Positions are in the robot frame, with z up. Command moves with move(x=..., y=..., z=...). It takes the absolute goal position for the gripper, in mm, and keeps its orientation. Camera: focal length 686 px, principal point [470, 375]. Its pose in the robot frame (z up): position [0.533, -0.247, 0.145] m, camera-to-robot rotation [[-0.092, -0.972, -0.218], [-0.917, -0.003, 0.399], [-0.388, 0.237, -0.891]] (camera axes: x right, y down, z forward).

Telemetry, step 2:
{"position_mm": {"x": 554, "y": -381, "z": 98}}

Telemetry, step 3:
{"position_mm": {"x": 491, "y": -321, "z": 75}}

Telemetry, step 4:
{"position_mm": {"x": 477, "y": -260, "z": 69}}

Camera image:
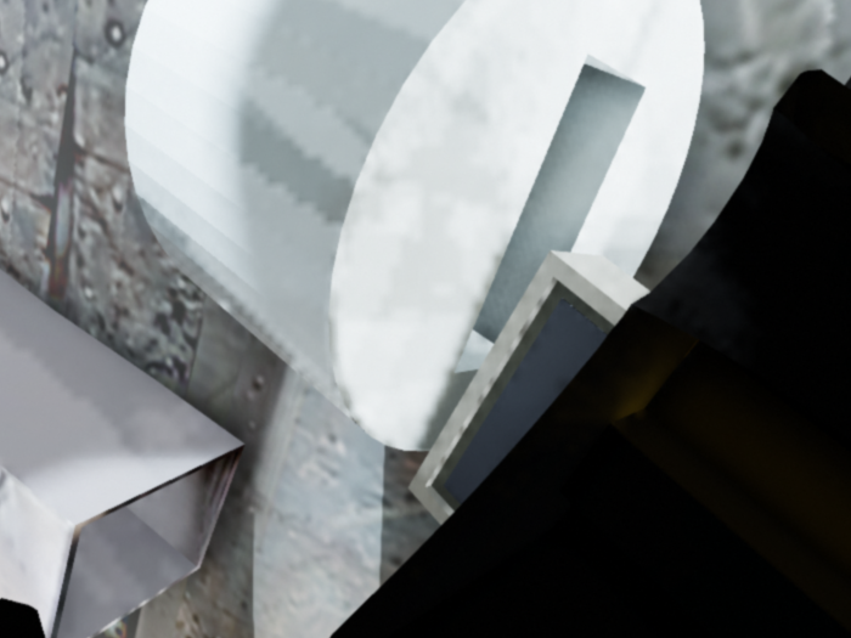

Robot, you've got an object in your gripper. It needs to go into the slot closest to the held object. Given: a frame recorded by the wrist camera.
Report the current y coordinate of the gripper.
-260 mm

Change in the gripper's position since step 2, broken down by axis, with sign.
{"x": -77, "y": 121, "z": -29}
